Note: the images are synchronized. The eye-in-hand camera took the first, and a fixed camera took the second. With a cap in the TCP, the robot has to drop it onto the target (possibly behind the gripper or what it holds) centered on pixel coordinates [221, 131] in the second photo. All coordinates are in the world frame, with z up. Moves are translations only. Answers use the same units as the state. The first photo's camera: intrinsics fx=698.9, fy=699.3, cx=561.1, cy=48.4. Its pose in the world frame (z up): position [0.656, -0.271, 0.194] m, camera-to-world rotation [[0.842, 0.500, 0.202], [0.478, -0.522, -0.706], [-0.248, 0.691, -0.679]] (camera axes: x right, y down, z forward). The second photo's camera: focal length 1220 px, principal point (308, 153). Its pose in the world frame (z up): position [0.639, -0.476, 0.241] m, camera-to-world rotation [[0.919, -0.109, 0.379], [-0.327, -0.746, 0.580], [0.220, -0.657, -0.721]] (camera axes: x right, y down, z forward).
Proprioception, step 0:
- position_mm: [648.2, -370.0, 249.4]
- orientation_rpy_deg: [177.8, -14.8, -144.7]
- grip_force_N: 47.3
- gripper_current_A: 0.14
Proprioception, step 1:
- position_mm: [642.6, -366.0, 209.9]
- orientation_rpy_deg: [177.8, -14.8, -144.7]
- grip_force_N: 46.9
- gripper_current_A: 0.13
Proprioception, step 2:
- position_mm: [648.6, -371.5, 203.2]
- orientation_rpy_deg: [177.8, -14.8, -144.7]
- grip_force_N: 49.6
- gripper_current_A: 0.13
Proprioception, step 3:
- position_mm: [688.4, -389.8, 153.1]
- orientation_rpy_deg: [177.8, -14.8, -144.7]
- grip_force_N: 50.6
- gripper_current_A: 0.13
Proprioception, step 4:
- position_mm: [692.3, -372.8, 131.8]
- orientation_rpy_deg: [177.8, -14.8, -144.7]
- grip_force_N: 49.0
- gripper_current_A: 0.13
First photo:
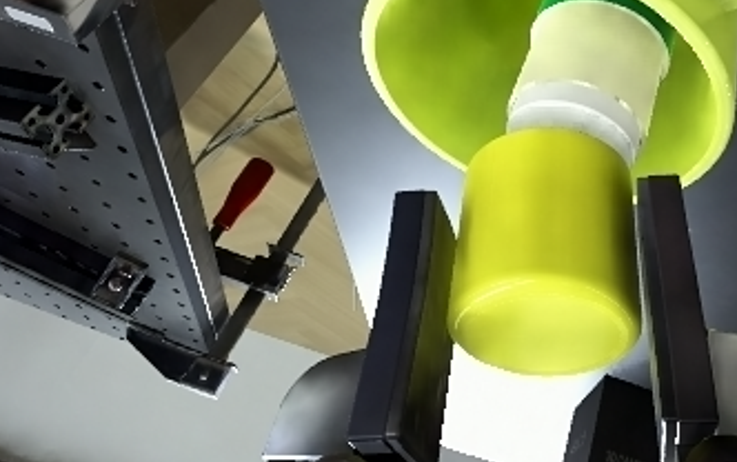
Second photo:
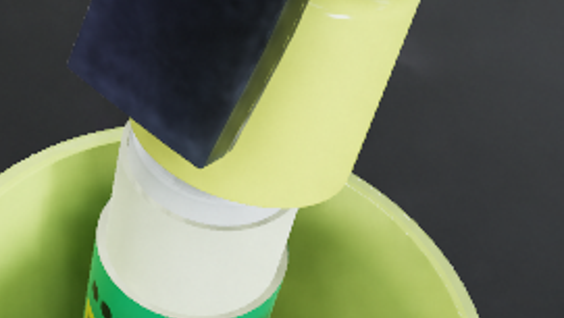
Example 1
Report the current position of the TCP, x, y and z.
[692.3, -372.8, 131.8]
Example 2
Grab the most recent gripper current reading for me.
0.13 A
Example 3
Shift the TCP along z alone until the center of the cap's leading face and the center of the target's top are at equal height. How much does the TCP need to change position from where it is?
[0.0, 0.0, -5.1]
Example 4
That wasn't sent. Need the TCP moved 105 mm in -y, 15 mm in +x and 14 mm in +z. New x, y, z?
[707.3, -477.8, 145.8]
